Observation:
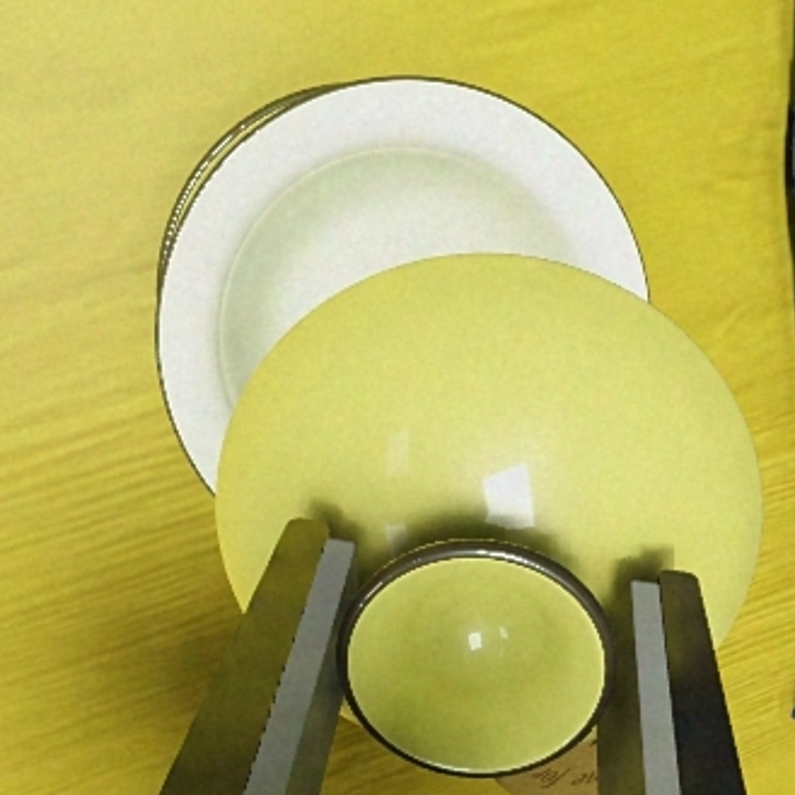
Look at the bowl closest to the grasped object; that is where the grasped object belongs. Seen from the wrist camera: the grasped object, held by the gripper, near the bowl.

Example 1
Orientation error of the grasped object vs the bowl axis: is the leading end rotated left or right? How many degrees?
19.5° right
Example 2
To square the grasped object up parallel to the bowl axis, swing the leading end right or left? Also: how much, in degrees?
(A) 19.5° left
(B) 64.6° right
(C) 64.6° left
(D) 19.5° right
A
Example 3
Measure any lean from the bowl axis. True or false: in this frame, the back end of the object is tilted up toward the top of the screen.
True
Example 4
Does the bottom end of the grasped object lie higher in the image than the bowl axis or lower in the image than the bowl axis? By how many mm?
13.9 mm lower
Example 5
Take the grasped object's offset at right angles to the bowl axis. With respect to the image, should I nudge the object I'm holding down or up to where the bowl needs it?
up
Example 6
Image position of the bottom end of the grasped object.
(489,540)
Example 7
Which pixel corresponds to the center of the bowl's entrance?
(432,370)
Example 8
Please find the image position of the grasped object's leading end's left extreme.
(223,543)
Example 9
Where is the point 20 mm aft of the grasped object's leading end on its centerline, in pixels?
(482,612)
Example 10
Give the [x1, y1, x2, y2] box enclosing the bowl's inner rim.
[171, 98, 641, 576]
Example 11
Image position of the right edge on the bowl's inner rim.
(642,352)
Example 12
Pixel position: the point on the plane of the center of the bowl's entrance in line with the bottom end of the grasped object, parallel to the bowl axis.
(423,443)
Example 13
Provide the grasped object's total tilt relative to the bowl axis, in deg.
19.8
